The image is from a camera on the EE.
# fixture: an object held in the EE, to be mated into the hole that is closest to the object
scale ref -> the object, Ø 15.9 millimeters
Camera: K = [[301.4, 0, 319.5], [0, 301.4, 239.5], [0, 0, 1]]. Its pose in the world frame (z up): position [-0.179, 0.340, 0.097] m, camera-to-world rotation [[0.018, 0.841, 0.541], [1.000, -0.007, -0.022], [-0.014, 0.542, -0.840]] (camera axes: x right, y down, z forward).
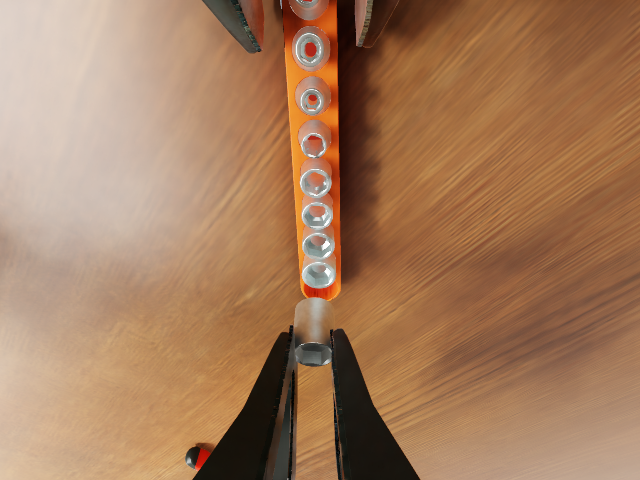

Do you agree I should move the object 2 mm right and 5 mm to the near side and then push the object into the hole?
No. That move goes the wrong way. Swing the object's back end 5° to the near side, pivoting on its leading end. Move the object 2 mm right and 5 mm to the far side. Then push it straight in.
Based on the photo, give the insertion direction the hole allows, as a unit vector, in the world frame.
[0.00, 0.00, -1.00]
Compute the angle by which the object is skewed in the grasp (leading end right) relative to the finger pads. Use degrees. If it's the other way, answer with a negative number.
1
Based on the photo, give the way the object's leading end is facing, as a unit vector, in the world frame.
[-0.08, 0.00, -1.00]
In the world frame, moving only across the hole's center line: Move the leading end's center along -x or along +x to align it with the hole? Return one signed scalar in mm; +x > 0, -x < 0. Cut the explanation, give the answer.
5
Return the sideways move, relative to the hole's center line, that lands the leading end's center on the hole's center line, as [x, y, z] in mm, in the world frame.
[4.8, 2.2, 0.0]
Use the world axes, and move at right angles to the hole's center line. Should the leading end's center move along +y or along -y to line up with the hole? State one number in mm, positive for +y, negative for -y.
2
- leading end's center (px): (314, 309)
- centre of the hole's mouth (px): (320, 288)
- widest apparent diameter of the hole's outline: 34 px
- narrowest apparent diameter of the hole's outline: 26 px
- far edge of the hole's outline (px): (320, 301)
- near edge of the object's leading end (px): (315, 296)
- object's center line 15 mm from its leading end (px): (313, 341)
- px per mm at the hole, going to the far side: 1.6
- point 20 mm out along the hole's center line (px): (320, 321)
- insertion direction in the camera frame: [0.01, -0.54, 0.84]
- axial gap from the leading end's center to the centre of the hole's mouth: 18 mm
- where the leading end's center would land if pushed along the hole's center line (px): (315, 280)
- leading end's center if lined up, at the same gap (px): (320, 317)
